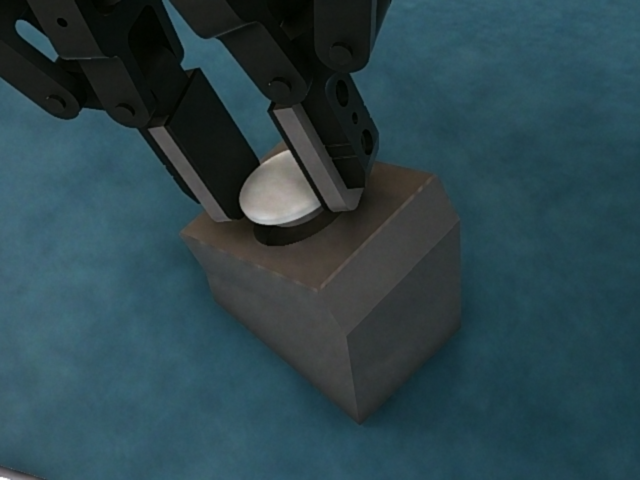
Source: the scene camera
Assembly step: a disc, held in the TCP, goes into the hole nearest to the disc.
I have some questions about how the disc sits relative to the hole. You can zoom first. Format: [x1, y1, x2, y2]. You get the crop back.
[240, 110, 460, 330]
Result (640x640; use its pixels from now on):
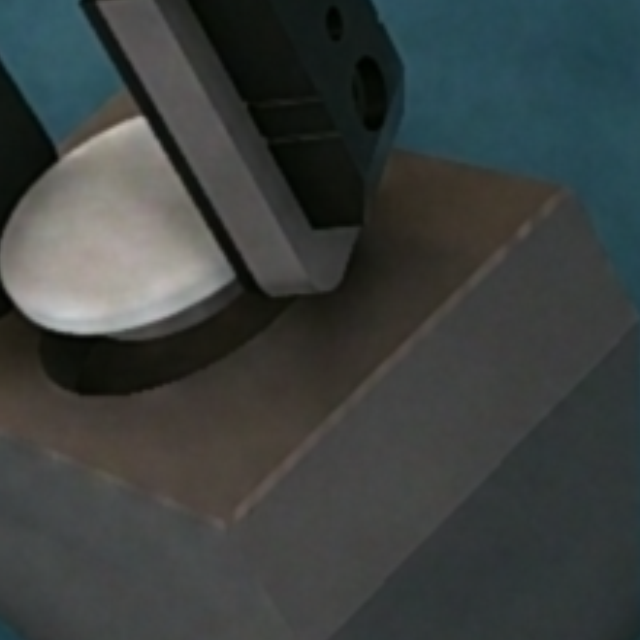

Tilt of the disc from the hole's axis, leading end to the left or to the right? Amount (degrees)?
left, 3 degrees

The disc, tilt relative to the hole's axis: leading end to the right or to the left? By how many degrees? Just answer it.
left, 3 degrees

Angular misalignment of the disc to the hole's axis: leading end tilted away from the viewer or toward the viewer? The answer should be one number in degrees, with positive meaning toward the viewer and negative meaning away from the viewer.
-4

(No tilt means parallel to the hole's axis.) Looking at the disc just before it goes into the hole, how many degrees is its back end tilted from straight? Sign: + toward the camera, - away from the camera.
+4°

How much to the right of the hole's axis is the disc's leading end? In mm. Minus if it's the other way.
0

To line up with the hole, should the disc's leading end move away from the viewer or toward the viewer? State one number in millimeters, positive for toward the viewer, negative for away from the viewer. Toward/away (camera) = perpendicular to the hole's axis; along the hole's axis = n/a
0
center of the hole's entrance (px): (184, 282)
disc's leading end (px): (175, 269)
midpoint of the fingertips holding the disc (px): (130, 188)
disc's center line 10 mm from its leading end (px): (132, 187)
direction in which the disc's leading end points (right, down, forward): [0.38, 0.72, 0.58]
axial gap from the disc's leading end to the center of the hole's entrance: 2 mm
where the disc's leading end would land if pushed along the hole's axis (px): (183, 282)
